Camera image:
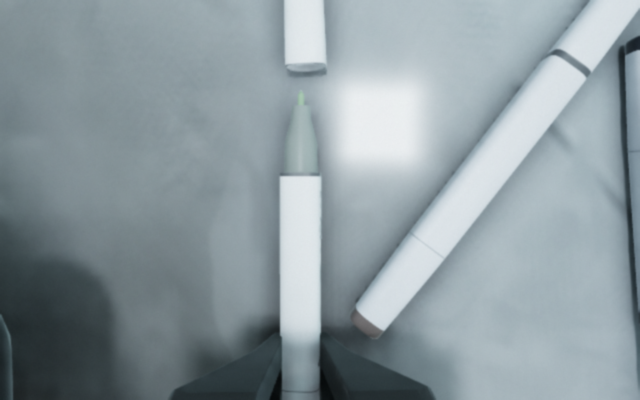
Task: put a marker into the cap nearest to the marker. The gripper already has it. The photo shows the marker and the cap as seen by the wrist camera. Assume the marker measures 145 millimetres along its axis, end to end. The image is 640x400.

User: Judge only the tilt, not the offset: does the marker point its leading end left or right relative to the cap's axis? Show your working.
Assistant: Leading end at (301, 89)
50 mm back along its center line: (300, 229)
If it were straight, that would be at (305, 229)
The difference has a component of 4.7 px left
At about 2.77 px/mm, that's 4.7 / 2.77 = 1.7 mm
Its rear end leans asin(1.7 / 50) = 2° that way, so its leading end points right
Answer: Right
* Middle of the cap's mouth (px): (306, 67)
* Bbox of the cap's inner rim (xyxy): [288, 63, 323, 71]
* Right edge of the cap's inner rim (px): (323, 67)
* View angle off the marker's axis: 80°
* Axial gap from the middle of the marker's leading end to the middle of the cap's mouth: 7.6 mm
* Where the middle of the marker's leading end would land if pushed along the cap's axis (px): (300, 67)
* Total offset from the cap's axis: 2.1 mm
